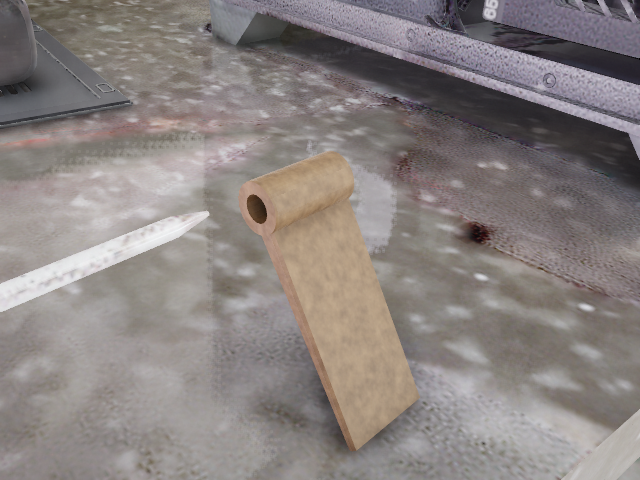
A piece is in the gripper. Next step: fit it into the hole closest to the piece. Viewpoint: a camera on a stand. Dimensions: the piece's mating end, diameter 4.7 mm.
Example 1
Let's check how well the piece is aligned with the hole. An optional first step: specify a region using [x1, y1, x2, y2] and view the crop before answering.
[60, 70, 280, 290]
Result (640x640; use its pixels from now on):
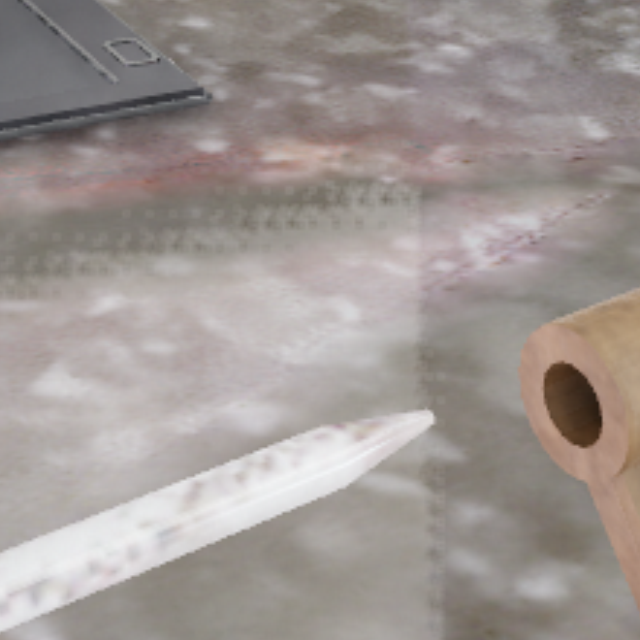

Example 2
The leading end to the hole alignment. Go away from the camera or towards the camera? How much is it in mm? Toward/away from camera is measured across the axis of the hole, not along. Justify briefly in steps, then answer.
Leading end at (429, 416), hole at (572, 405)
Gap along the axis ≈ 12.3 mm
Pushed straight in, it lands at (553, 367)
Its miss has a component of 2.9 px away from the camera
Scale that way ≈ 7.04 px/mm
Offset = 2.9 / 7.04 = 0.4 mm
Final answer: towards, 0.4 mm

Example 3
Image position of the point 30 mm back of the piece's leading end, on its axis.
(61, 565)

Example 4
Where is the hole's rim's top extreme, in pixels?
(554, 362)

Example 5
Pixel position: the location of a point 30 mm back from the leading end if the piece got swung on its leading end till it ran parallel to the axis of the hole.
(63, 564)
